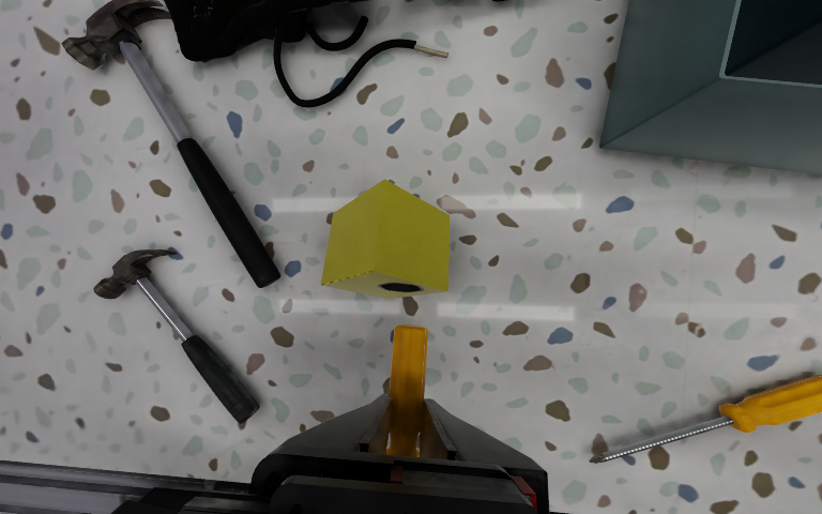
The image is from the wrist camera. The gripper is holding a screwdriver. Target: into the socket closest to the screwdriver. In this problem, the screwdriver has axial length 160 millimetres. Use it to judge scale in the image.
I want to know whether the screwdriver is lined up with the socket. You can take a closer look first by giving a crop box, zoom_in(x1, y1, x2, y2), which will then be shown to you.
zoom_in(310, 244, 580, 514)
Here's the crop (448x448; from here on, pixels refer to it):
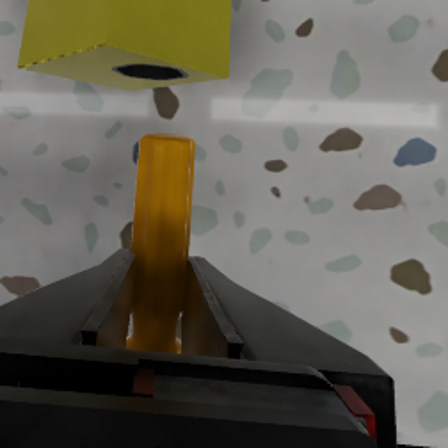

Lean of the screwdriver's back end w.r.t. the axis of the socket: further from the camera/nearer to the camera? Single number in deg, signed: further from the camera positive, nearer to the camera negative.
11

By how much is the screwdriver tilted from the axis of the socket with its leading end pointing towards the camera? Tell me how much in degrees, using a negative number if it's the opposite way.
11

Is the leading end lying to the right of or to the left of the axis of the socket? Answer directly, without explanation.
right

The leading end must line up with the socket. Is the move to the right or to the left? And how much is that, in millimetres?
7.1 mm left

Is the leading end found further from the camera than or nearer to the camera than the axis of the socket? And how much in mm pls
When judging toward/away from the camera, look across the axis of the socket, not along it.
Hard to tell from this view: somewhere between 0.0 mm and 12.0 mm further. A closer look or another angle would help.

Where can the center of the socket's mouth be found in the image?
x=150, y=72

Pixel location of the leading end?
x=168, y=134

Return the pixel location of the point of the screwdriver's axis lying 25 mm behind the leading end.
x=162, y=217

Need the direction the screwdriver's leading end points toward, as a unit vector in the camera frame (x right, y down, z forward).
[0.07, -0.99, 0.14]

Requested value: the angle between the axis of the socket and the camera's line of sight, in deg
78

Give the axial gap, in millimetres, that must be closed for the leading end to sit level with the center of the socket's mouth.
19.2 mm

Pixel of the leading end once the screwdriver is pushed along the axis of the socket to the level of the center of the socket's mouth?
x=171, y=75

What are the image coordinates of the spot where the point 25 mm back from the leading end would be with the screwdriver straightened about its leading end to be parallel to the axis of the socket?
x=162, y=220
